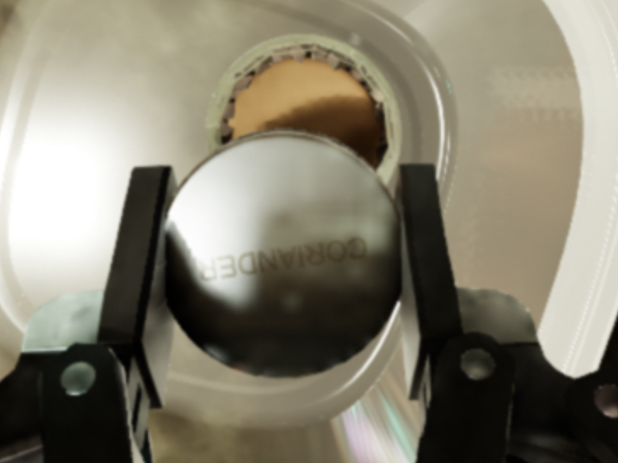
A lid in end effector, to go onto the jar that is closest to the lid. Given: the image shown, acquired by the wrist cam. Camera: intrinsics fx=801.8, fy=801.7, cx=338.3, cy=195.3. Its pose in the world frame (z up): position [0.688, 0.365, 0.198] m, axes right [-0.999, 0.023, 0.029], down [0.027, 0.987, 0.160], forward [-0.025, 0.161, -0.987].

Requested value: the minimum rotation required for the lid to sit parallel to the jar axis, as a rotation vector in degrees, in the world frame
[-4, 0, 0]
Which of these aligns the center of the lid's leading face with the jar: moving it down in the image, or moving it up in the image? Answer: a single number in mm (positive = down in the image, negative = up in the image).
-19.9
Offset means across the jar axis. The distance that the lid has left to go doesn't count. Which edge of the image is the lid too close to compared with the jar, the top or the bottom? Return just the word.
bottom
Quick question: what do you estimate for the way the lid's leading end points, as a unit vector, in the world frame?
[0.00, 0.07, -1.00]
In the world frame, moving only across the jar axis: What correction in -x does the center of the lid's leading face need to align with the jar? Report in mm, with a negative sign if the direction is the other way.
4.0
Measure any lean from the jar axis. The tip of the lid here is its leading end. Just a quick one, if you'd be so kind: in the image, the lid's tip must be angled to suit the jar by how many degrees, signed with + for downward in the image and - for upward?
-4°
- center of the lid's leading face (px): [284, 245]
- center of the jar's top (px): [302, 139]
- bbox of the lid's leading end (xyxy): [167, 129, 400, 359]
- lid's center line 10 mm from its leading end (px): [282, 254]
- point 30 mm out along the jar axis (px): [299, 157]
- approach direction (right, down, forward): [-0.03, -0.16, 0.99]
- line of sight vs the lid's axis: 9°
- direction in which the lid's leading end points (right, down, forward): [-0.03, -0.09, 1.00]
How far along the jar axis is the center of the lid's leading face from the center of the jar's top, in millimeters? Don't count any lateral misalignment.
Hard to tell from nearly end-on: about 0 to 6 mm. A look from the side would settle it.
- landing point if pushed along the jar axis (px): [285, 241]
